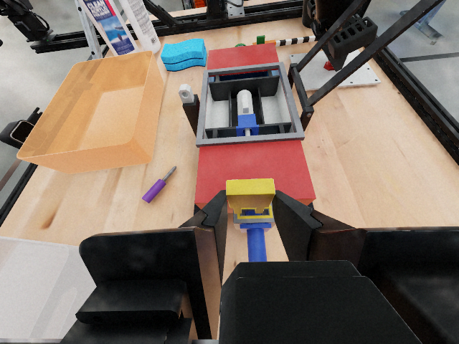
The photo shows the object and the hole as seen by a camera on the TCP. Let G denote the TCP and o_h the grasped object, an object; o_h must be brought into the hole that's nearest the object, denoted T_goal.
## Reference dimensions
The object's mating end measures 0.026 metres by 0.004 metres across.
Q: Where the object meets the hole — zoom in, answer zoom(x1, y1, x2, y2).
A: zoom(200, 140, 300, 240)
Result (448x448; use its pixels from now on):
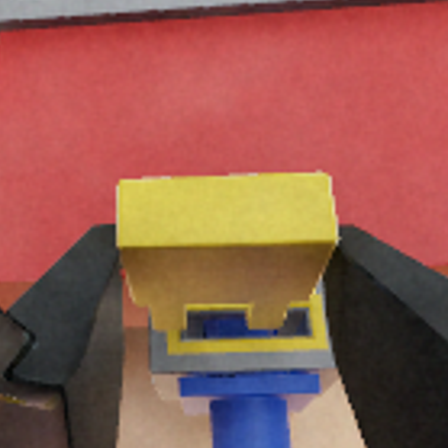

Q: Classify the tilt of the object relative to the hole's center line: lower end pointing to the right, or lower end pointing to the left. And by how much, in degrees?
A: 1° left

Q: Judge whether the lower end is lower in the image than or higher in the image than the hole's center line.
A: Lower

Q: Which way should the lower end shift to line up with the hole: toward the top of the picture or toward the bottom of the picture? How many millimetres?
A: 1 mm up

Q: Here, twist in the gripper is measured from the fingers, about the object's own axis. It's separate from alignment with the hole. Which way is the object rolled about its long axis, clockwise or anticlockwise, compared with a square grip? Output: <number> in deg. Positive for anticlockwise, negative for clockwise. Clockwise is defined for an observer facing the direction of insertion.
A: -1

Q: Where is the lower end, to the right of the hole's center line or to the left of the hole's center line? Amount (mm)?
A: 6 mm left

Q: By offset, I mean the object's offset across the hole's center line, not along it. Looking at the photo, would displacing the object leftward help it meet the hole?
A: No

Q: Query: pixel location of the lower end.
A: [216, 325]

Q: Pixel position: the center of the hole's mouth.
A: [244, 323]

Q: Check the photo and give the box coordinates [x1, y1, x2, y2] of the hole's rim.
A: [178, 306, 313, 341]

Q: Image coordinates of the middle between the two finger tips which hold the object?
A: [220, 256]

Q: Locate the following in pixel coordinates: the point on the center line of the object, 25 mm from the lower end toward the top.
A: [218, 288]

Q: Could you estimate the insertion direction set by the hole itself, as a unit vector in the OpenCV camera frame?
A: [0.10, 0.46, 0.88]

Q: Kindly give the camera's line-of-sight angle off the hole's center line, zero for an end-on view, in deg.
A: 13

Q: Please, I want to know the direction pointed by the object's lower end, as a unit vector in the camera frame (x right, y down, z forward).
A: [0.08, 0.49, 0.87]

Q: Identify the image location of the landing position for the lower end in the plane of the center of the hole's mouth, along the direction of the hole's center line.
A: [216, 330]
